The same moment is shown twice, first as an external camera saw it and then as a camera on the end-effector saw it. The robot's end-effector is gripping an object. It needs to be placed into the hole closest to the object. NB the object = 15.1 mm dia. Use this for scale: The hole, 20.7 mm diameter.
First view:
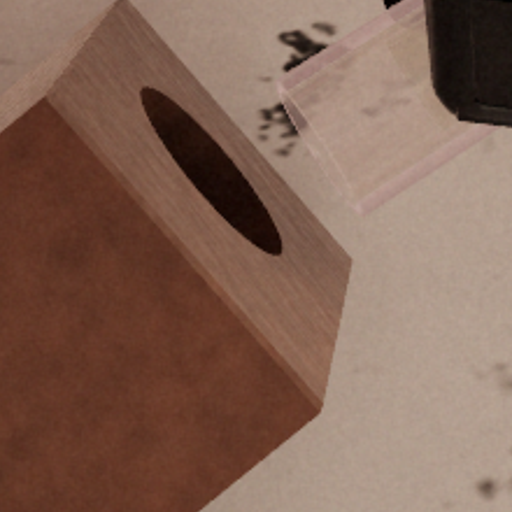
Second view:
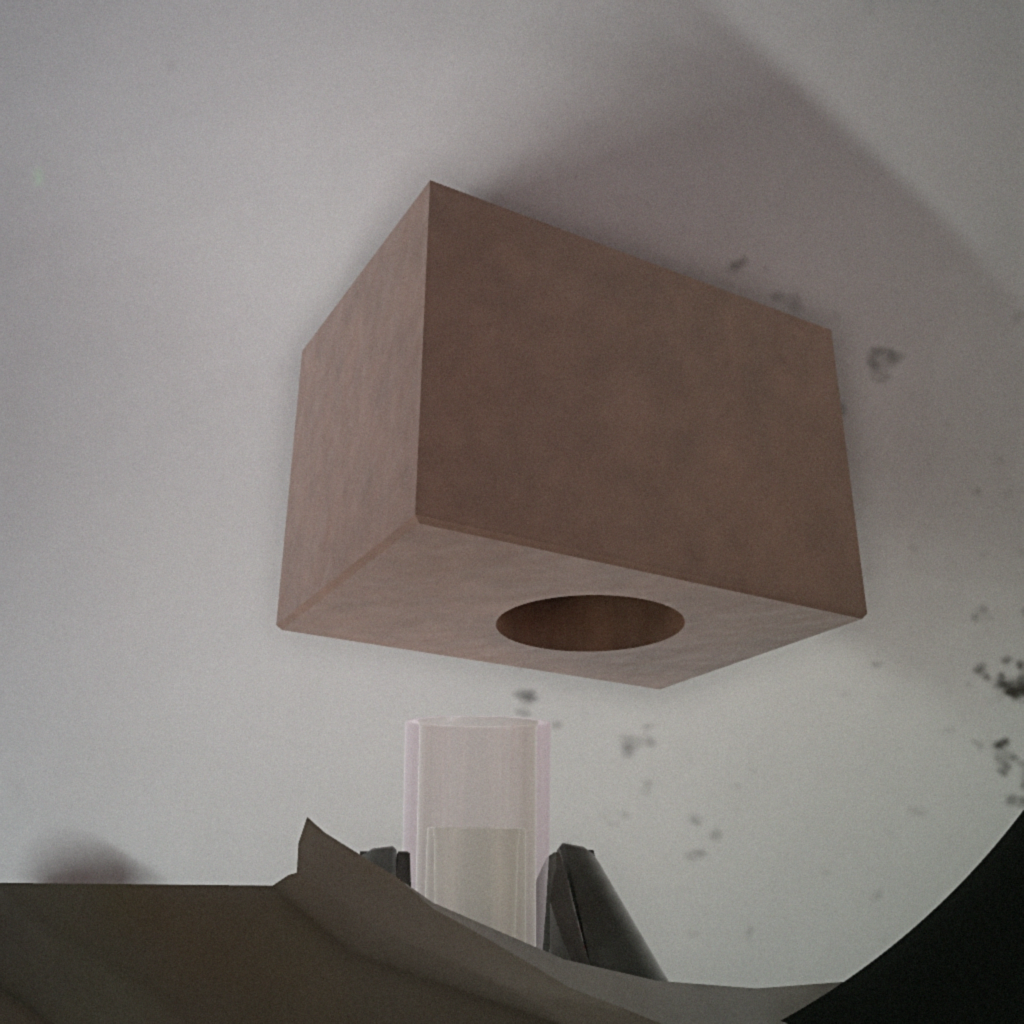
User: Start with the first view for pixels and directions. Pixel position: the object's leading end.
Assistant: (318, 149)
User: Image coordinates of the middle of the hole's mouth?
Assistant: (212, 170)
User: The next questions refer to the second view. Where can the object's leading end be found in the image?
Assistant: (478, 721)
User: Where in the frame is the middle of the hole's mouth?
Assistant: (589, 625)
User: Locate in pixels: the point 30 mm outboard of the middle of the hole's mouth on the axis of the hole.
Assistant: (596, 914)
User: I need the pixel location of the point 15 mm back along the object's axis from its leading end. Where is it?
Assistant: (475, 873)
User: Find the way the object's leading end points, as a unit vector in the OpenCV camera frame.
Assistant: [0.01, -0.97, 0.26]
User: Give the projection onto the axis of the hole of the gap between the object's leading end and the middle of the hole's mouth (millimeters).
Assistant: 11 mm
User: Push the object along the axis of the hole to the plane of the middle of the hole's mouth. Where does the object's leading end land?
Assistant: (480, 616)
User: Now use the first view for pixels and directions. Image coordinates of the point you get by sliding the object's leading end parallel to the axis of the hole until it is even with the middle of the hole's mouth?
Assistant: (224, 226)
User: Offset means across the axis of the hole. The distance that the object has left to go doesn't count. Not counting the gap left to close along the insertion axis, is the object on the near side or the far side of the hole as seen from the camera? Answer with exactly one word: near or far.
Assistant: near
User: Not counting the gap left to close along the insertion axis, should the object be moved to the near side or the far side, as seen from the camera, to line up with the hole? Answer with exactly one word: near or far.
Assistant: far
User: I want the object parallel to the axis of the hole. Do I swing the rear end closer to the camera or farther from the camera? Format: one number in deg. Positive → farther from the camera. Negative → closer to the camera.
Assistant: -5
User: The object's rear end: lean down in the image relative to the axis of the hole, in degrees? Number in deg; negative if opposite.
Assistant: 6
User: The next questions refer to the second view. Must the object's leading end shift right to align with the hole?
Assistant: yes
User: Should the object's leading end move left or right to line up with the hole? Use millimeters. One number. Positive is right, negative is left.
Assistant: 12
